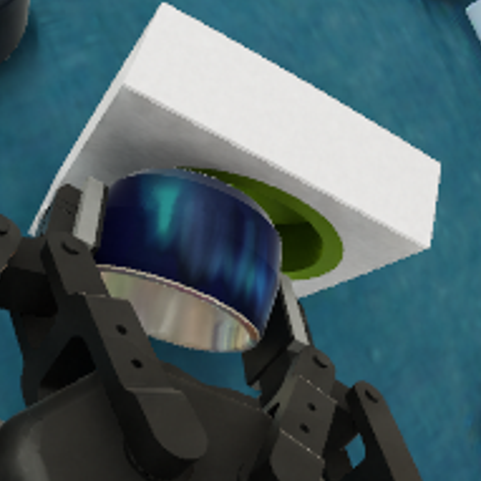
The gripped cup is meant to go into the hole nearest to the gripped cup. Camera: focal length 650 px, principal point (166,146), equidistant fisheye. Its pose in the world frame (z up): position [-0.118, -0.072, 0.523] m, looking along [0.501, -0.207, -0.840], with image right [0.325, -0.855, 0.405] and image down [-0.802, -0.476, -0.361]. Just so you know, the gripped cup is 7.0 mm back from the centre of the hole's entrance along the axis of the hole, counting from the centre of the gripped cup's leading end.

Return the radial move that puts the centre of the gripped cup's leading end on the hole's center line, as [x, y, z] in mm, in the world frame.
[0.0, -20.7, -14.9]
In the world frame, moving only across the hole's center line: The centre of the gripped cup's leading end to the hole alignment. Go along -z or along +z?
-z
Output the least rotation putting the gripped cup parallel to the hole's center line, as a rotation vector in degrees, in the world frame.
[0, 0, 0]
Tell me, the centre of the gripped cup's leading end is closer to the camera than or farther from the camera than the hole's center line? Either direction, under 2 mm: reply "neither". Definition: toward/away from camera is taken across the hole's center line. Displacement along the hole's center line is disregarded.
Closer
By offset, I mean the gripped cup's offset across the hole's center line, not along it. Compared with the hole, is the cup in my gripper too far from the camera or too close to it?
It's too close to the camera.
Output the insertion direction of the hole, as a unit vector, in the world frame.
[1.00, 0.00, 0.00]
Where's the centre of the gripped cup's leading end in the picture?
(197,209)
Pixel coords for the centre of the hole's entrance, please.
(234,231)
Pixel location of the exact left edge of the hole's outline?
(147,201)
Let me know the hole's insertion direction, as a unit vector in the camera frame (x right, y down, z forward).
[0.33, -0.80, 0.50]
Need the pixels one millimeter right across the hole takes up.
2.8
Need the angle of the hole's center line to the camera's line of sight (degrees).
65°
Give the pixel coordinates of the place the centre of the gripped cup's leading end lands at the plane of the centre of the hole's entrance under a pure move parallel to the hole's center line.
(204,191)
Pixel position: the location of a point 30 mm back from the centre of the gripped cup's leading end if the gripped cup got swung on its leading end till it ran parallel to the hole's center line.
(167,294)
